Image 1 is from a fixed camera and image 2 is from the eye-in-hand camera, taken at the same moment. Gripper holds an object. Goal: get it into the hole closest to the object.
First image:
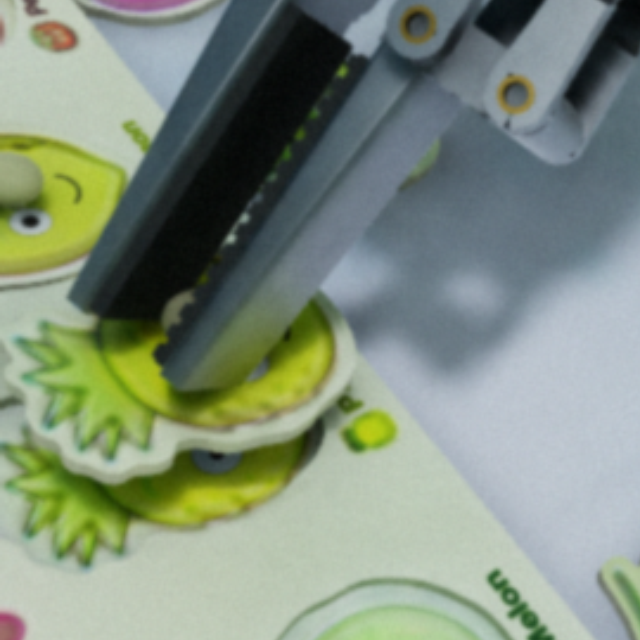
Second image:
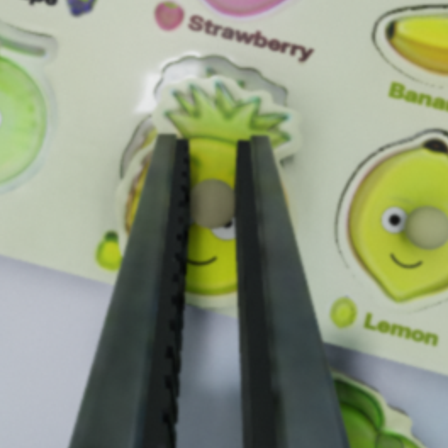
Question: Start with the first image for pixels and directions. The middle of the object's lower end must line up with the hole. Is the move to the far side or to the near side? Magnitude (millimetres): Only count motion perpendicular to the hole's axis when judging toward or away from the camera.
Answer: 7 mm to the near side
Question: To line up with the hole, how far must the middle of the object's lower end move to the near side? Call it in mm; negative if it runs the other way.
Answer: +7
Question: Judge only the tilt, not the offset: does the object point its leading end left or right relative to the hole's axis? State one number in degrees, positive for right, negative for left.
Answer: -4
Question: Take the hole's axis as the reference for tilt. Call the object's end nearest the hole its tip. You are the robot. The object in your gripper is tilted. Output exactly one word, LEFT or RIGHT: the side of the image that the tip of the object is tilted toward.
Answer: LEFT
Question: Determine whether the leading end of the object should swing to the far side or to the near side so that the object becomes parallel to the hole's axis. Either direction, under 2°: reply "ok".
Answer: far side
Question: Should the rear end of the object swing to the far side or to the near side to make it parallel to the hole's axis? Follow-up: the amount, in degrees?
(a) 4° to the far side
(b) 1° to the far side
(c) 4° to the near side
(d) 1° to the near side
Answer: c
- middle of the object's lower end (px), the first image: (190, 360)
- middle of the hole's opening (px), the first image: (155, 430)
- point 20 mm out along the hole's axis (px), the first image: (153, 370)
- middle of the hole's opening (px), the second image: (208, 158)
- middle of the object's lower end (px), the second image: (210, 191)
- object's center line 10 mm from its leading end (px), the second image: (210, 198)
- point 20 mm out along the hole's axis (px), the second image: (208, 158)
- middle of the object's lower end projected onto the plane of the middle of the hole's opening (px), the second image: (210, 187)
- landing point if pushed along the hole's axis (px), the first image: (190, 402)
